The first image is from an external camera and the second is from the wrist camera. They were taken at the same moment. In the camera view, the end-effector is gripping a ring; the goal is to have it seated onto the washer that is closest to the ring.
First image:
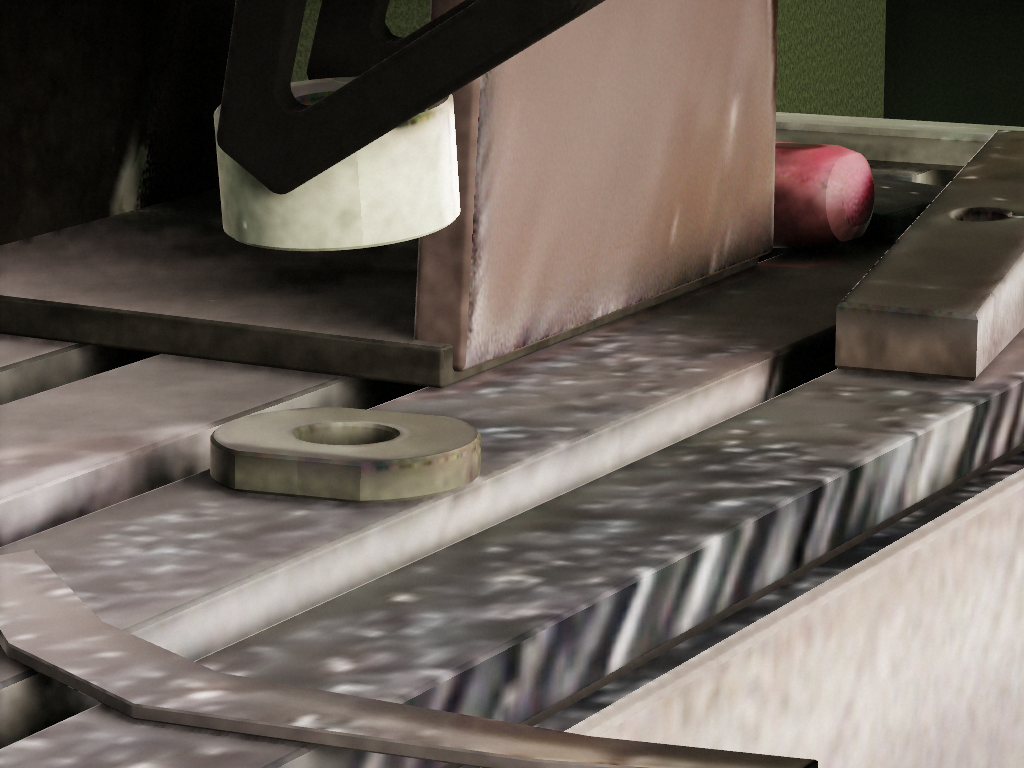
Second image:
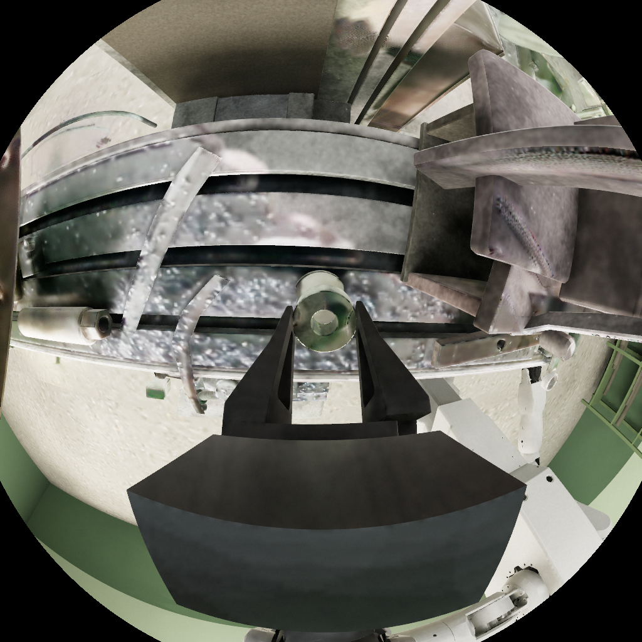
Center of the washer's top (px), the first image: (345, 433)
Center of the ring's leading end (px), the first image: (342, 221)
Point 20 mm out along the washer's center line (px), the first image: (345, 318)
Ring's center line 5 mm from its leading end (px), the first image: (339, 192)
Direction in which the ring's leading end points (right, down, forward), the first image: [0.06, 0.96, 0.28]
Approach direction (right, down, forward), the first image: [0.00, 0.98, 0.20]
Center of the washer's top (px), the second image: (320, 299)
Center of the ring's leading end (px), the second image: (324, 312)
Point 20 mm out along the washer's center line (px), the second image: (322, 306)
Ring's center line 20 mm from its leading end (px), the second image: (324, 322)
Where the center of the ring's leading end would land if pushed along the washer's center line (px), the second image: (320, 298)
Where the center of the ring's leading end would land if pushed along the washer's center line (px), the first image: (343, 433)

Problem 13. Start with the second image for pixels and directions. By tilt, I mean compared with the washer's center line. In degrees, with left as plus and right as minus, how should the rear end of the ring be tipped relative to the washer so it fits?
-5°

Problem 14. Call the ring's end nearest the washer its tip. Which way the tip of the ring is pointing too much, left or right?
It points too much to the right.

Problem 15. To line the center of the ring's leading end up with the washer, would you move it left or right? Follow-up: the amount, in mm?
Right, 0.1 mm

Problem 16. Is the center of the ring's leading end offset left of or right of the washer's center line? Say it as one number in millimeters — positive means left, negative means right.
0.1

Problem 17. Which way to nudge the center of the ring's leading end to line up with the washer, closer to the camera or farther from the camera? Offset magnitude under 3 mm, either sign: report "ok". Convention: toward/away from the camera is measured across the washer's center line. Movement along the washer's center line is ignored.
ok

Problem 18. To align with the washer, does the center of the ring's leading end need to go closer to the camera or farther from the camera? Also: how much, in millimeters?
Farther, 0.5 mm

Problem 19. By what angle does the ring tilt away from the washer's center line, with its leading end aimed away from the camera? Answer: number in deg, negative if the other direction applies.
3

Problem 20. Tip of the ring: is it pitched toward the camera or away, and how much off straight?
Away, 3°

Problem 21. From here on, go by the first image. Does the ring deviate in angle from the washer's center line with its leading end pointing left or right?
Right

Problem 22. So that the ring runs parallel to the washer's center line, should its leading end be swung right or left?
Left
